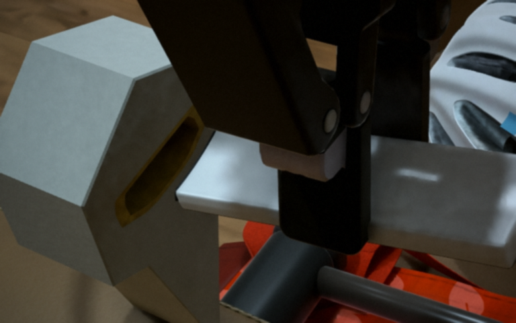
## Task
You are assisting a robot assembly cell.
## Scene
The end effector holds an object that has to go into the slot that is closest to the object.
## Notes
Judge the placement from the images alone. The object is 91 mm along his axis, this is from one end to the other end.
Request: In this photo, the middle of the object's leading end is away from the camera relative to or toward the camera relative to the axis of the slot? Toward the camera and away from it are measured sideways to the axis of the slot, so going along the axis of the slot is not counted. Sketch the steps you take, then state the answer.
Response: Leading end at [203, 161], slot at [163, 167]
Gap along the axis ≈ 22.4 mm
Pushed straight in, it lands at [134, 135]
Its miss has a component of 38.2 px toward the camera
Scale that way ≈ 1.85 px/mm
Offset = 38.2 / 1.85 = 20.6 mm
Answer: Toward
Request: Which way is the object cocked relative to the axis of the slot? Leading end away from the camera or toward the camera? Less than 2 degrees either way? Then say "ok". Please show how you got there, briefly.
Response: If it were straight, the object would be seen about 62° from end-on
It's seen about 58° from end-on
Its tail end leans 62 - 58 = 4° toward the camera, so its leading end points away from the camera
Answer: Away
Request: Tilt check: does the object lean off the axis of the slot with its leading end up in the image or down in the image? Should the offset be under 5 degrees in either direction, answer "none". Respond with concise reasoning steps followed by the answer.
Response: Leading end at [203, 161]
50 mm back along its center line: [373, 189]
If it were straight, that would be at [369, 225]
The difference has a component of 35.4 px up in the image
At about 4.07 px/mm, that's 35.4 / 4.07 = 8.7 mm
Its tail end leans asin(8.7 / 50) = 10° that way, so its leading end points down in the image
Answer: Down
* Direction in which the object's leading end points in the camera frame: [-0.86, -0.13, 0.50]
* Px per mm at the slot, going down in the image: 3.5
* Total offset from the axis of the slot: 21.3 mm
